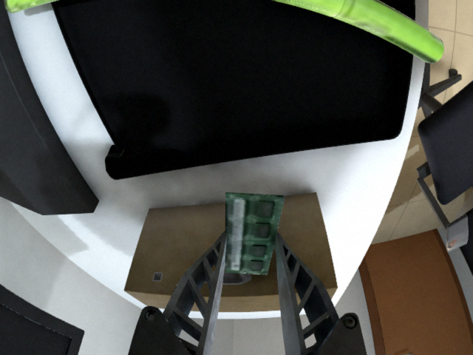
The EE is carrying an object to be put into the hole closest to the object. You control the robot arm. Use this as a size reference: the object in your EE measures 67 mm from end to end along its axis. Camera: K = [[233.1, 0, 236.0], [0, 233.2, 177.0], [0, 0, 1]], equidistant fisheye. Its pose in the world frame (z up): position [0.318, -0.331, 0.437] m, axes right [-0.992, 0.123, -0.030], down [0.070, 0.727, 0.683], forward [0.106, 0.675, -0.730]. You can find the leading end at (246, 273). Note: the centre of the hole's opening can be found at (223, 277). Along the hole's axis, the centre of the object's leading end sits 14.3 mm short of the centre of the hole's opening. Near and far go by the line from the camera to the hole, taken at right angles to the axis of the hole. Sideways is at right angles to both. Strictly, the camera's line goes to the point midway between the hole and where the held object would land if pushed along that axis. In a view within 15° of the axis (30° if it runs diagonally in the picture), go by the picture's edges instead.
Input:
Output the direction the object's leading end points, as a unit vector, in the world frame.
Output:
[0.16, 0.97, 0.18]
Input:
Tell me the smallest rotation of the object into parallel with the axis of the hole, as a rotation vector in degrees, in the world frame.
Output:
[-10, -1, 13]
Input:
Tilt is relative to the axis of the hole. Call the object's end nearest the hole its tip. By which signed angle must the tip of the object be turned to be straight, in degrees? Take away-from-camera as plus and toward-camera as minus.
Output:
+3.5°
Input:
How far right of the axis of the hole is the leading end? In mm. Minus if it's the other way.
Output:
15.4
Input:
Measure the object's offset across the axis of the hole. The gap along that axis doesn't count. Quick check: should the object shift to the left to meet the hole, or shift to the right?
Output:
It should shift to the left.
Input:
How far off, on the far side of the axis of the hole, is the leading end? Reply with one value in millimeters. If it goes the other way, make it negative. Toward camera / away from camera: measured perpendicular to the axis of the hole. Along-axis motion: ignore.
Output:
-11.7
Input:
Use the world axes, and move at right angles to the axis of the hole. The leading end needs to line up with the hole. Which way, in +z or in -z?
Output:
-z
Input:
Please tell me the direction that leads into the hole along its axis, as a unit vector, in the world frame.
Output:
[-0.07, 1.00, 0.00]
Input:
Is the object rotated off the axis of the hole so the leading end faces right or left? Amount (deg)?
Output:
left, 16.0°
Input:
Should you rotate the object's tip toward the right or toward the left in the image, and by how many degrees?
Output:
Toward the right, 16.0°
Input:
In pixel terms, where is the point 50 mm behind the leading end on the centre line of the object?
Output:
(252, 220)
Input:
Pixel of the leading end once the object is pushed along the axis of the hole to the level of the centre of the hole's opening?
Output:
(249, 281)
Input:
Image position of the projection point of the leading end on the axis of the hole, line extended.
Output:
(218, 270)
